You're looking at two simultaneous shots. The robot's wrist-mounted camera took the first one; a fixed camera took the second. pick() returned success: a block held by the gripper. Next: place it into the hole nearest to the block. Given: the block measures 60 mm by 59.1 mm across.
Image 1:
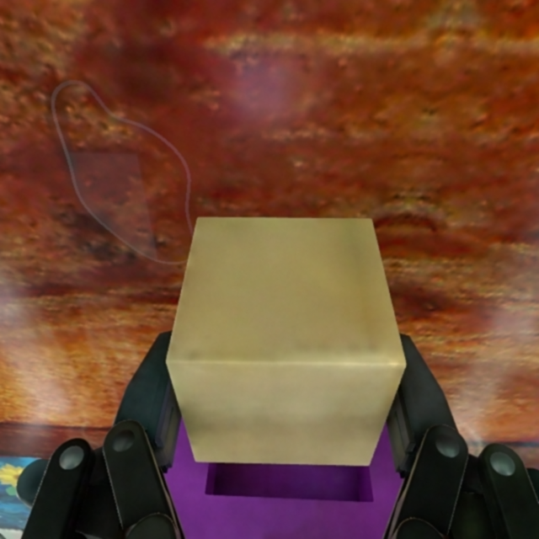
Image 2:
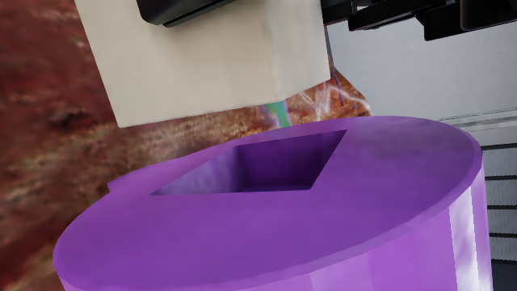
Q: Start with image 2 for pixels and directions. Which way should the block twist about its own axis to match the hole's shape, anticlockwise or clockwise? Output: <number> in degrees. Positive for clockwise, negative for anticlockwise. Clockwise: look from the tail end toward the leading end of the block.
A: 1
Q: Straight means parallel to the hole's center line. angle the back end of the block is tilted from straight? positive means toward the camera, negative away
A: +2°
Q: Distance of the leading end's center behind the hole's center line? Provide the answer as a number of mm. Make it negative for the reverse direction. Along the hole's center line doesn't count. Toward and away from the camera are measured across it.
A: -3.3
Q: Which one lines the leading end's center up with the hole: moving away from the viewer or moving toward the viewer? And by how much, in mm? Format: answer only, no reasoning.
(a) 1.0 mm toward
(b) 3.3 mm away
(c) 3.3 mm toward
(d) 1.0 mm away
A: b
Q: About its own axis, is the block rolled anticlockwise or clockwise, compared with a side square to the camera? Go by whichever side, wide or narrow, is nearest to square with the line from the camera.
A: Clockwise
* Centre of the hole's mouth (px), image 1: (288, 421)
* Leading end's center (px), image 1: (281, 387)
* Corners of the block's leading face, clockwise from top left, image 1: (213, 326), (350, 328), (369, 466), (194, 462)
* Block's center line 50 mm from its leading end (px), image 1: (284, 301)
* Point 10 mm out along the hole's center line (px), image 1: (289, 408)
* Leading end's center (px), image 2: (237, 101)
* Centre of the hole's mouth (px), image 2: (257, 158)
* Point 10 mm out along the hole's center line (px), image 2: (251, 135)
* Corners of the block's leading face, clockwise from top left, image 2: (118, 128), (219, 101), (331, 79), (281, 101)
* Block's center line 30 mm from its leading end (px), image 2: (218, 16)
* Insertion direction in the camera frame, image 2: [0.25, 0.95, 0.20]
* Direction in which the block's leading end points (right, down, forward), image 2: [0.21, 0.95, 0.24]
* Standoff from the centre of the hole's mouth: 24.7 mm
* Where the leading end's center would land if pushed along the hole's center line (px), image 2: (253, 162)
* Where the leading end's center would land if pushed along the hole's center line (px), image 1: (279, 421)
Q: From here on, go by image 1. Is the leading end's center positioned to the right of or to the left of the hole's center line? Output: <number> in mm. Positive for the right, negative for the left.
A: -3.9
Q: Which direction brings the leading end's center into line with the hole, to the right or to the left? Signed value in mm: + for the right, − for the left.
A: 3.9
